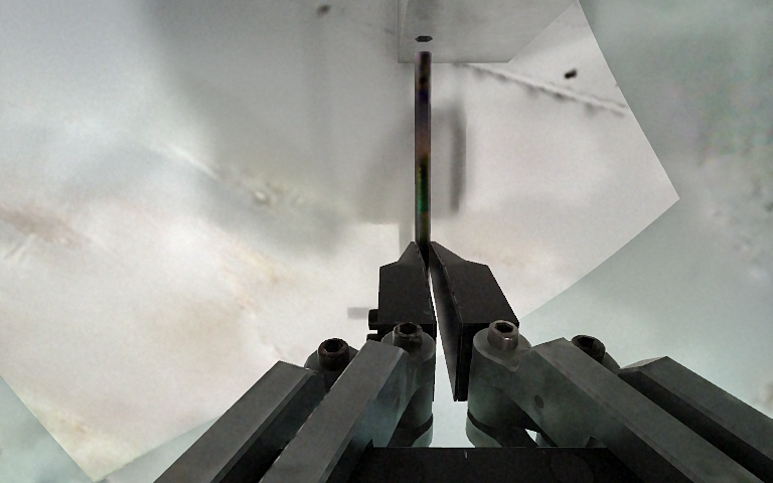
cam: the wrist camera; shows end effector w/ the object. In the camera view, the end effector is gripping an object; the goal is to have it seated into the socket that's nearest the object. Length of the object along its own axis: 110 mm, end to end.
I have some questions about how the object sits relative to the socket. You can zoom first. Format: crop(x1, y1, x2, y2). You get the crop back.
crop(340, 0, 480, 140)
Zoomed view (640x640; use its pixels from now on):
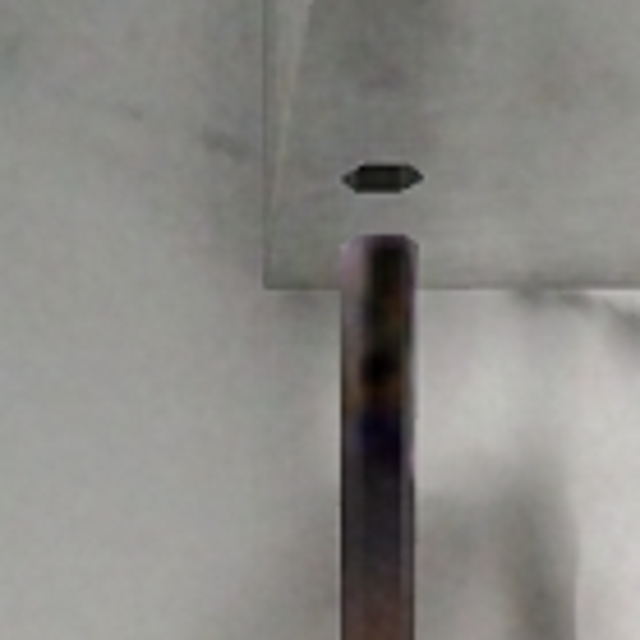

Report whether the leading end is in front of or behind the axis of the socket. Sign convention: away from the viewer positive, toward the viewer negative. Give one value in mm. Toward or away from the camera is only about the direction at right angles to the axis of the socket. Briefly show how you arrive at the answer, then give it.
Leading end at (378, 243), socket at (382, 178)
Gap along the axis ≈ 5.2 mm
Pushed straight in, it lands at (378, 162)
Its miss has a component of 15.9 px toward the viewer
Scale that way ≈ 5.31 px/mm
Offset = 15.9 / 5.31 = 3.0 mm
So: -3.0

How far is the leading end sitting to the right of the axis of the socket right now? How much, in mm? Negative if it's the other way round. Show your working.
Leading end at (378, 243), socket at (382, 178)
Gap along the axis ≈ 5.2 mm
Pushed straight in, it lands at (378, 162)
Its miss has a component of 3.7 px to the left
Scale that way ≈ 14.48 px/mm
Offset = 3.7 / 14.48 = 0.3 mm
So: -0.3

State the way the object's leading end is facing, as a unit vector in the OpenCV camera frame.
[-0.02, -0.98, -0.19]

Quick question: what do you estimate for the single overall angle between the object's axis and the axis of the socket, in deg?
2°
